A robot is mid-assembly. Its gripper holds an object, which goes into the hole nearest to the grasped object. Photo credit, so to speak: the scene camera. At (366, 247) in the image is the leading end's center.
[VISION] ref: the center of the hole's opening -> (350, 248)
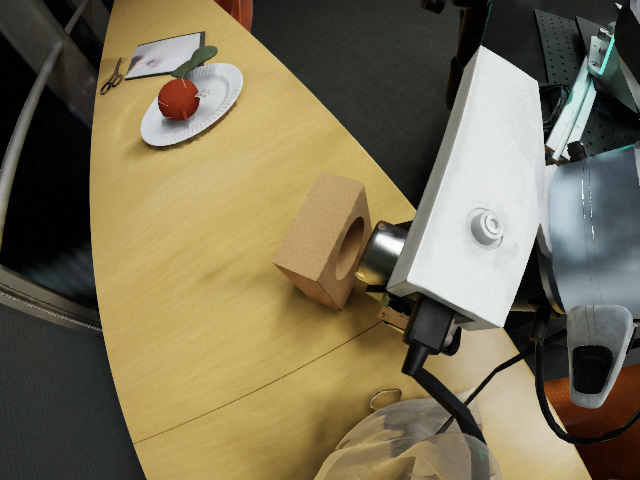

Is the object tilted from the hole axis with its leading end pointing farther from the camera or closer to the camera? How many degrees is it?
10° closer
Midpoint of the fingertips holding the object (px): (384, 262)
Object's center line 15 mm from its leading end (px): (381, 254)
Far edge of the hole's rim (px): (358, 251)
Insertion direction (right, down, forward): [-0.88, -0.33, 0.35]
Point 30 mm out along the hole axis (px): (382, 260)
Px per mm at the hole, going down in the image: 1.1
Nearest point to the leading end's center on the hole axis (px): (362, 252)
